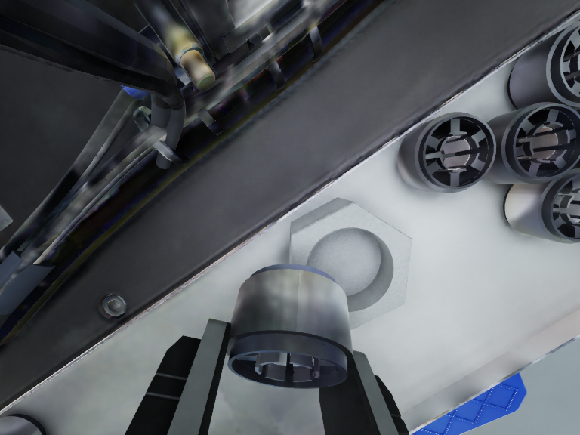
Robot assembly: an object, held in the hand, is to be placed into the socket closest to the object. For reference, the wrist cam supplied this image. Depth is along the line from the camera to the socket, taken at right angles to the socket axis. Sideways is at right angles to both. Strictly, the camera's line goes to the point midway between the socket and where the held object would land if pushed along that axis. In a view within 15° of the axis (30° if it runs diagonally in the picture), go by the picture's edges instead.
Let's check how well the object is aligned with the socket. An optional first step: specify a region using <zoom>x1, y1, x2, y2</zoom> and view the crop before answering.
<zoom>130, 125, 440, 435</zoom>
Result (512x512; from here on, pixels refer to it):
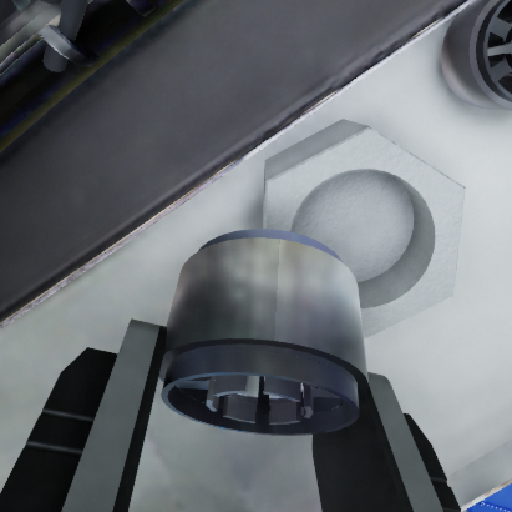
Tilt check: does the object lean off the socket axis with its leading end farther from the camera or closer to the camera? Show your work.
Leading end at [268, 275]
20 mm back along its center line: [260, 381]
If it were straight, that would be at [270, 333]
The difference has a component of 55.6 px farther from the camera
At about 5.63 px/mm, that's 55.6 / 5.63 = 9.9 mm
Its back end leans asin(9.9 / 20) = 30° that way, so its leading end points closer to the camera
Answer: closer
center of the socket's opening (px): [362, 240]
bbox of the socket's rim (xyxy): [290, 169, 434, 308]
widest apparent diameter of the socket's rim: 147 px
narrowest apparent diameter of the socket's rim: 138 px
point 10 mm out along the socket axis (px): [373, 256]
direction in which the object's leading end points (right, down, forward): [0.08, -0.67, 0.74]
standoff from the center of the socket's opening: 19.4 mm
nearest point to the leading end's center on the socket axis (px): [386, 274]
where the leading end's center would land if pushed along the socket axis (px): [267, 241]
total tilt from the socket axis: 34°
